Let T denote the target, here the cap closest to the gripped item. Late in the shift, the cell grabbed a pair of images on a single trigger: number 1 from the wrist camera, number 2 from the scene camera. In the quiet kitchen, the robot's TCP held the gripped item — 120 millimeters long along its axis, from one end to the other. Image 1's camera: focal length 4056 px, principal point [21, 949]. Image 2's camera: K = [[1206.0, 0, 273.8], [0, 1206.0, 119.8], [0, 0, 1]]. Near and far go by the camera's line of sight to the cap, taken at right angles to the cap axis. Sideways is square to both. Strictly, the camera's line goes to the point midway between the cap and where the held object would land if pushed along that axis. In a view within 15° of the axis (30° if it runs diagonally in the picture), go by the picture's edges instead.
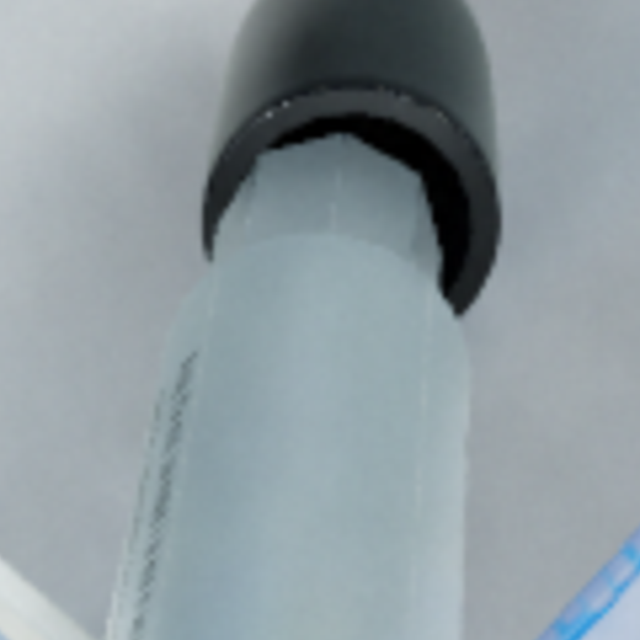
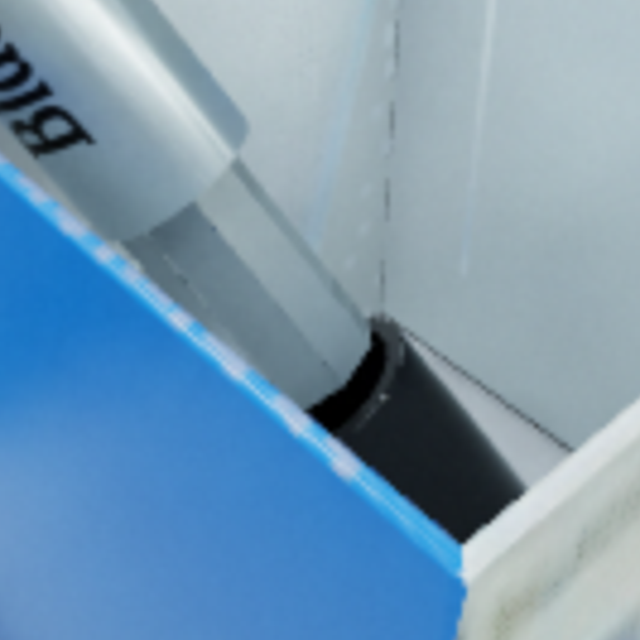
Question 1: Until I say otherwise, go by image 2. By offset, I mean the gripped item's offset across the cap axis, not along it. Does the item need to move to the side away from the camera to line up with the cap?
No

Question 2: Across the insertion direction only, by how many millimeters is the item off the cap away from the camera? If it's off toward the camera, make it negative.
+1.2 mm

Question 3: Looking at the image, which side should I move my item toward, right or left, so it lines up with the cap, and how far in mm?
Left, 0.9 mm
